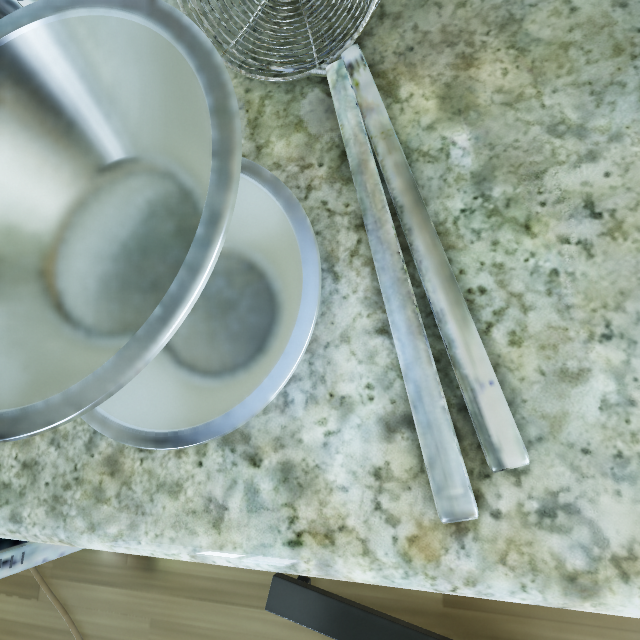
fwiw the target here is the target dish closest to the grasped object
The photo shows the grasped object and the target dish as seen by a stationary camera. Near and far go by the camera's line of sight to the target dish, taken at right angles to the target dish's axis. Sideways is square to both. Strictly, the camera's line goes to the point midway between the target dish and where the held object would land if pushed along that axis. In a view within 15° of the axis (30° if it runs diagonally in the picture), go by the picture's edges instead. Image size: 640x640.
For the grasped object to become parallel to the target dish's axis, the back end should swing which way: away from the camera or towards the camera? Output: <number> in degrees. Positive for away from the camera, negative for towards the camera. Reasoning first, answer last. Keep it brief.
Leading end at (129,251)
30 mm back along its center line: (67,219)
If it were straight, that would be at (69,219)
The difference has a component of 1.8 px away from the camera
At about 2.3 px/mm, that's 1.8 / 2.3 = 0.8 mm
Its back end leans asin(0.8 / 30) = 2° that way, so its leading end points towards the camera
Answer: -2
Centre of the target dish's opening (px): (170,289)
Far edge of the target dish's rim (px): (75,240)
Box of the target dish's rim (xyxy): [55, 162, 303, 431]
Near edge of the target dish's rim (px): (285,349)
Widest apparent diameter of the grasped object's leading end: 191 px
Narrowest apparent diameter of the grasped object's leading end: 150 px
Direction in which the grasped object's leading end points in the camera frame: [0.28, 0.21, 0.94]
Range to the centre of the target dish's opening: 21.9 cm
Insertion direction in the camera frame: [0.25, 0.21, 0.94]
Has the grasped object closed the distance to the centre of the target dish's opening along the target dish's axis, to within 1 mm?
No
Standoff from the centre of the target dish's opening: 32.2 mm
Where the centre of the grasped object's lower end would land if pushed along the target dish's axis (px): (174,276)
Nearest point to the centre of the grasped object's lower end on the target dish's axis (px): (123,266)
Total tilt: 2°
